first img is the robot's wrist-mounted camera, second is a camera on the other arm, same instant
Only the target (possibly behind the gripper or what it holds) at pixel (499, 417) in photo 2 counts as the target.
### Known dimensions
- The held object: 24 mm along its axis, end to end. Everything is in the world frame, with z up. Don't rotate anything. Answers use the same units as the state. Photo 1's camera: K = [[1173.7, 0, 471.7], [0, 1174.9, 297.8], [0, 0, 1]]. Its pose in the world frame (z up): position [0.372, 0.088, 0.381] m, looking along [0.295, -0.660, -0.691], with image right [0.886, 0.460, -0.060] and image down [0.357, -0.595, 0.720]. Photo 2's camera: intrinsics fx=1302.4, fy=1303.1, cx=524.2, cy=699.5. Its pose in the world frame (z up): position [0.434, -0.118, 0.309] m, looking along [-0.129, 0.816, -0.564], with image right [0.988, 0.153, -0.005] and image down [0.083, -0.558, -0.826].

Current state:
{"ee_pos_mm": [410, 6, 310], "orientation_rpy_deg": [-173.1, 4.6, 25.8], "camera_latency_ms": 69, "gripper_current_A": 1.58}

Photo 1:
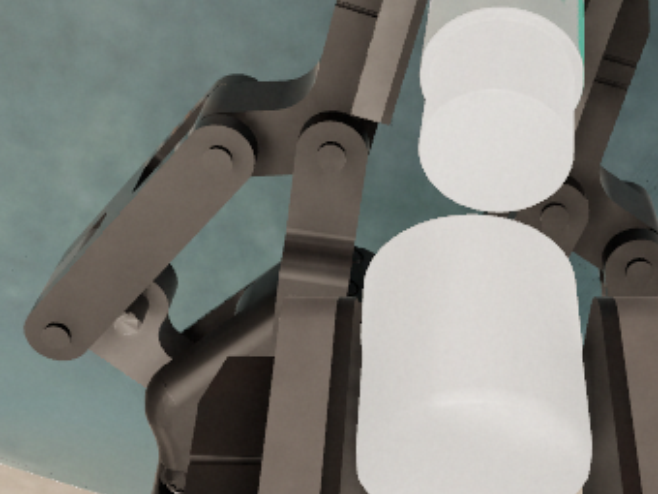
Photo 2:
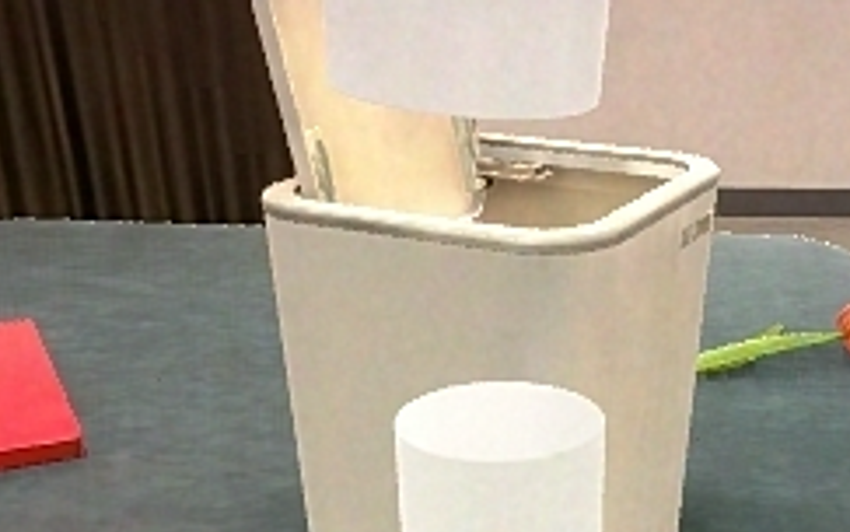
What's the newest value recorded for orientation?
[-173.1, 4.6, 25.8]
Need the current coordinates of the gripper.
[410, 6, 310]
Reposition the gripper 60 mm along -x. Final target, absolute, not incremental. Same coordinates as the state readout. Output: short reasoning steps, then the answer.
Now at [410, 6, 310]
Move by [-60, 0, 0]
x: 410 - 60 = 350
y: 6 + 0 = 6
z: 310 + 0 = 310
=> [350, 6, 310]
